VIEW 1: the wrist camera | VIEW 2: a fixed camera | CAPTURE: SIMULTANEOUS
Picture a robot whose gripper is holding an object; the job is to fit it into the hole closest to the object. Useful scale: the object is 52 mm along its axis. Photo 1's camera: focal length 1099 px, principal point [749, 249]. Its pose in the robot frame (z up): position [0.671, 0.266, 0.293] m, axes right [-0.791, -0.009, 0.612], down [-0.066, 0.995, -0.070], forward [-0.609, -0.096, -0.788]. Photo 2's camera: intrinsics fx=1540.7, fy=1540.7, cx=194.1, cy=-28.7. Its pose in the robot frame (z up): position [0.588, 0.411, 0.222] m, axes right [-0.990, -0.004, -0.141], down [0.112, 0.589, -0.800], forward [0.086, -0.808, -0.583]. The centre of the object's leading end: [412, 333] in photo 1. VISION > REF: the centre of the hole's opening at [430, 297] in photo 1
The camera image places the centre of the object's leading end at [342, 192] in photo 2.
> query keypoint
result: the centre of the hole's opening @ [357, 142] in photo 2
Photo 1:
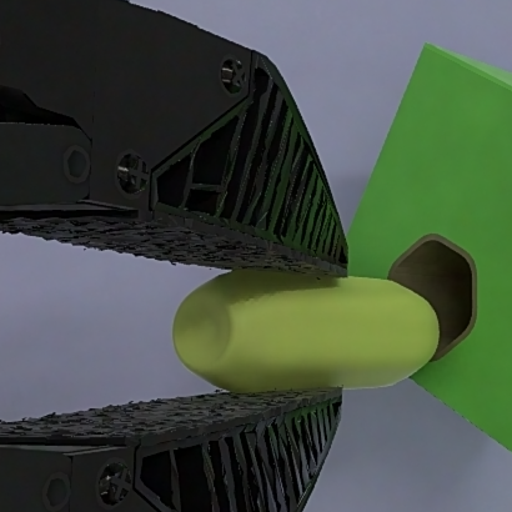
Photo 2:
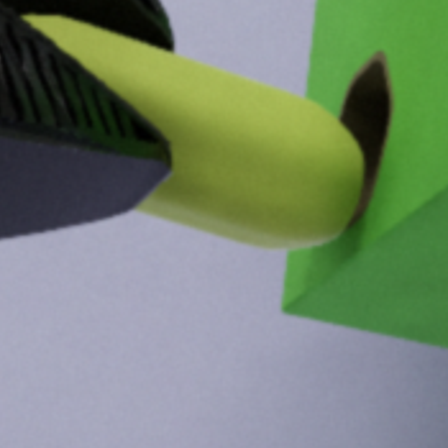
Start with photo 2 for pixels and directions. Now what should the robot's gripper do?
Tilt the object's rear end 5° toward the bottom of the picture and 5° away from the viewer, pivoting on its leading end. Move the object 7.0 mm toward the top of the picture and 3.6 mm away from the viewer. Then push it straight in.

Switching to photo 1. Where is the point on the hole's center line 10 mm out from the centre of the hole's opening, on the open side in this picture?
[394, 294]

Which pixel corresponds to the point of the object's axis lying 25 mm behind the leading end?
[324, 331]

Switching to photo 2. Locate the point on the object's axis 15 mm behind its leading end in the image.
[241, 160]

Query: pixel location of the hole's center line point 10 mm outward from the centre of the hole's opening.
[288, 126]

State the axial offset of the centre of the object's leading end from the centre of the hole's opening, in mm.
1.7 mm

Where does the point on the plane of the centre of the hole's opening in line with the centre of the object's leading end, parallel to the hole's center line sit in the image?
[354, 195]

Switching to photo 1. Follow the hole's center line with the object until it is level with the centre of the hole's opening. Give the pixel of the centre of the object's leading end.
[418, 333]
